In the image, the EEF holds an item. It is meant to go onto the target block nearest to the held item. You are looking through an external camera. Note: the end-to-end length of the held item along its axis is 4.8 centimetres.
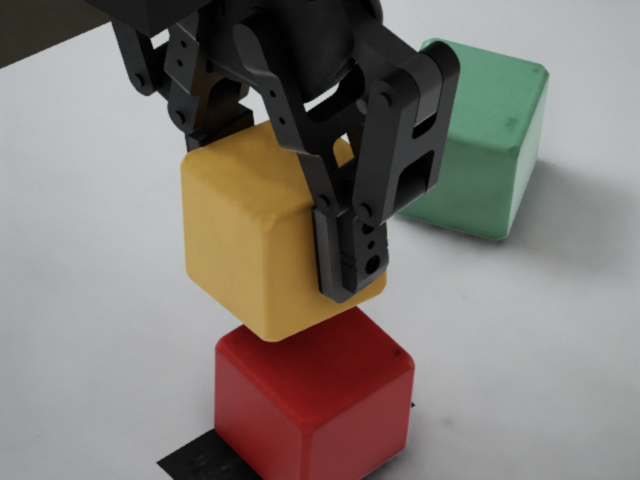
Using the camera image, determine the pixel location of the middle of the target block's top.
(315, 349)
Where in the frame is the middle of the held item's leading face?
(286, 285)
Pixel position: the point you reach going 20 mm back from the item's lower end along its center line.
(284, 234)
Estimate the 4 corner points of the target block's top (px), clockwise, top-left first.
(212, 339), (323, 272), (418, 359), (306, 430)
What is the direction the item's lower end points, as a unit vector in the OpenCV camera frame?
[0.01, 0.82, 0.58]
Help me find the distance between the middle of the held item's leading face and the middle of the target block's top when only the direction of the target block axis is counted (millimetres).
16.7
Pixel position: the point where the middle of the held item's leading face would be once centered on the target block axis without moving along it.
(317, 315)
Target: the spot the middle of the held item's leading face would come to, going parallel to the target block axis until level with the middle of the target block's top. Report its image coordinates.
(284, 319)
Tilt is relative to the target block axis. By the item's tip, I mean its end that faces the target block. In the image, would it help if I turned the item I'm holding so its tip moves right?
No
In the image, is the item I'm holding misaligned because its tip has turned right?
Yes
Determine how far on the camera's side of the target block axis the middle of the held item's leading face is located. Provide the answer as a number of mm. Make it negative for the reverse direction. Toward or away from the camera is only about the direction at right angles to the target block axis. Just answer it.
-12.1
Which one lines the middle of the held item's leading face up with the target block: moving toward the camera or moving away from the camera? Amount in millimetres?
12.1 mm toward
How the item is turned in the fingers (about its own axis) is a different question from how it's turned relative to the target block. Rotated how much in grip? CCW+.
-8°
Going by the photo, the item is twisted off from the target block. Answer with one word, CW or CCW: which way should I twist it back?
CCW
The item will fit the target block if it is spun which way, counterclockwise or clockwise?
counterclockwise
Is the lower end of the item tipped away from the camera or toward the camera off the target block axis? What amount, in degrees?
12° toward
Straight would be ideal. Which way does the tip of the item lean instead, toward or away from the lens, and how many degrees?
Toward the lens, 12°
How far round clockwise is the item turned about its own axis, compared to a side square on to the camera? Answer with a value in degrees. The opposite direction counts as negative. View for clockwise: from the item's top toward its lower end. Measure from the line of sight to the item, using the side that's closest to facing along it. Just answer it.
-35
